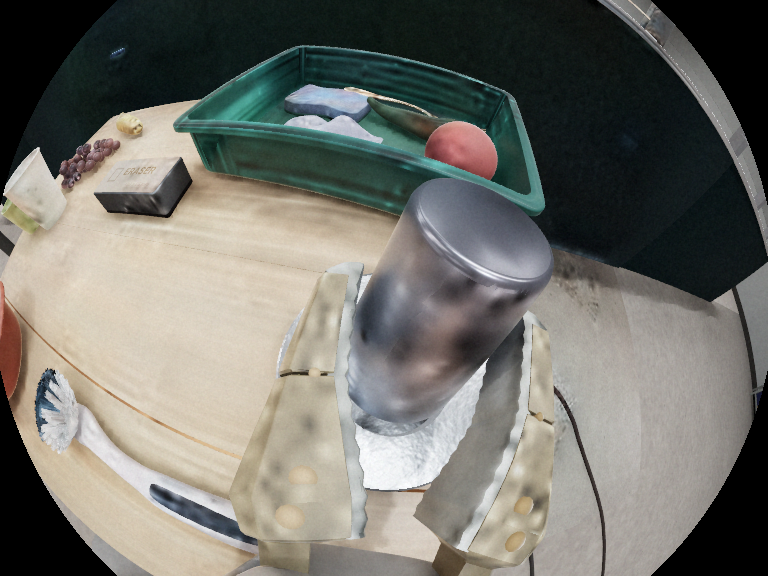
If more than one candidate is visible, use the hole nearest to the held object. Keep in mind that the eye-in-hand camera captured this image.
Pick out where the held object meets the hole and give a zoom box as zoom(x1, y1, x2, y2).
zoom(220, 180, 530, 490)
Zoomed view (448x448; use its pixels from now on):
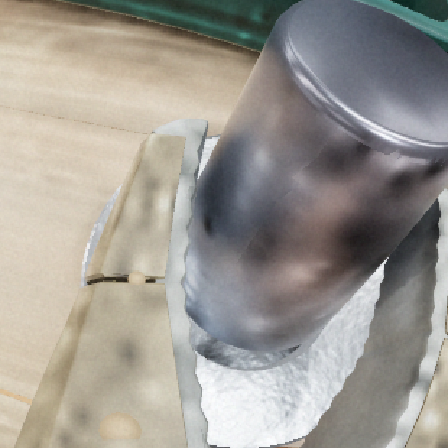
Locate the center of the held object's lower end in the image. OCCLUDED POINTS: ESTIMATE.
(260, 260)
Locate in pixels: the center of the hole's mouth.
(252, 284)
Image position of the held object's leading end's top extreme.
(253, 183)
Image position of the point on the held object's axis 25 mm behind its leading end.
(278, 233)
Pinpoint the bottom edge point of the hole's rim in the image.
(252, 371)
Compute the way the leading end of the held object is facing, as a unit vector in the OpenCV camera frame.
[-0.21, 0.60, 0.77]
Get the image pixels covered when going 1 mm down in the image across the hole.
2.2
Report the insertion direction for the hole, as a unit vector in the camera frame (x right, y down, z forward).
[-0.15, 0.43, 0.89]
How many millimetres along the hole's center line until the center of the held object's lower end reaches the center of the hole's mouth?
Can't tell exactly when looking along the axis: about 6 to 25 mm. A look from the side would help.
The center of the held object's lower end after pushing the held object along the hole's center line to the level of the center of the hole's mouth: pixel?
(252, 267)
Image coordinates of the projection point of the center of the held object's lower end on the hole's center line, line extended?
(259, 280)
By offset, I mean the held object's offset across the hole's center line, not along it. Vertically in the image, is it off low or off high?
High
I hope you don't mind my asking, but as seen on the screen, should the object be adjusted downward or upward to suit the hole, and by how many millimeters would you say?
Downward, 8.0 mm
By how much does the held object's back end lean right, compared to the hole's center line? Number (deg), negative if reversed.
4
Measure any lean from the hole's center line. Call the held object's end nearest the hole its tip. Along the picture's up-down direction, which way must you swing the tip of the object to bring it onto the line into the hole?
Upward
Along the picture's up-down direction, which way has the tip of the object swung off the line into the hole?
Downward
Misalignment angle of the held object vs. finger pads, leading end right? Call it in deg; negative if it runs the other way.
-2
